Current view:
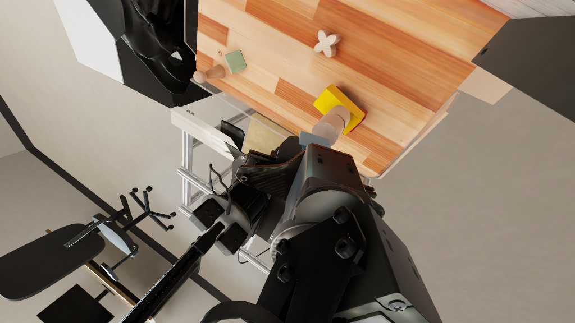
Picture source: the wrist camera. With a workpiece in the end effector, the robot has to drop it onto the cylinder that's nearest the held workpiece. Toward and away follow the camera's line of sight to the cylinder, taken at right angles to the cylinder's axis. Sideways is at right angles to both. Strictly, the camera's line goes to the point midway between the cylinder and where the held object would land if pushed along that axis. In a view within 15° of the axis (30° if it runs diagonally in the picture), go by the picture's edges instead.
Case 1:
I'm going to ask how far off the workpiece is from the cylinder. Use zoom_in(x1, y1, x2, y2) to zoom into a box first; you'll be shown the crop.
zoom_in(270, 110, 370, 210)
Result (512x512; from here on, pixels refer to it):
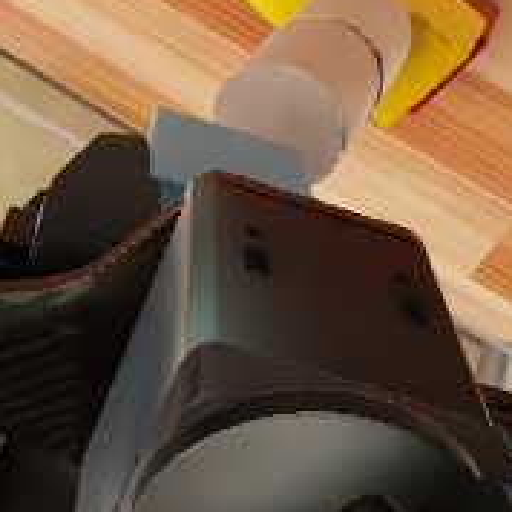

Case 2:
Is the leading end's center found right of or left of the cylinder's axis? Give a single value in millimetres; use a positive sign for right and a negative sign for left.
-3

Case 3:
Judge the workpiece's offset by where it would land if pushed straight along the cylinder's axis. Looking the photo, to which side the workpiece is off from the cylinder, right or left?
Left

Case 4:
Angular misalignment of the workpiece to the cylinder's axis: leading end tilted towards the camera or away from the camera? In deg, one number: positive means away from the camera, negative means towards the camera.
11

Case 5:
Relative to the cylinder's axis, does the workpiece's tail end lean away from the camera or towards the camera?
Towards

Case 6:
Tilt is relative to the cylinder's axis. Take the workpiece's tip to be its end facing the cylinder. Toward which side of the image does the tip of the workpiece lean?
Left

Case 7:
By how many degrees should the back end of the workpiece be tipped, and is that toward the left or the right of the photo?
17°, toward the left.

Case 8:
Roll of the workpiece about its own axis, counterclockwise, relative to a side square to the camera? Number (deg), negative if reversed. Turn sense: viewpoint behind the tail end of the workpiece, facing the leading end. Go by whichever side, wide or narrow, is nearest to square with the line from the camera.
-19

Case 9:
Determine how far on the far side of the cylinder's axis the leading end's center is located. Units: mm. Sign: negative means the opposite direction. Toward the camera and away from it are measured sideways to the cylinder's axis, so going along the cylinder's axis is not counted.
4

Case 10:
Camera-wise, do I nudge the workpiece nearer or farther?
nearer

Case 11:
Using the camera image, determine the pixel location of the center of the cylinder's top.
(275, 130)

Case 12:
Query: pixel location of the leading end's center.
(204, 194)

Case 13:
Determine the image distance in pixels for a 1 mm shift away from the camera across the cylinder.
4.2

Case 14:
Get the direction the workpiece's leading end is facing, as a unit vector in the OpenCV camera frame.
[0.10, -0.53, 0.84]

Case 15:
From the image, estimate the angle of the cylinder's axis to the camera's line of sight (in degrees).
30°

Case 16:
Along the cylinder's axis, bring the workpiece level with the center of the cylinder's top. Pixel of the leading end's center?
(252, 133)
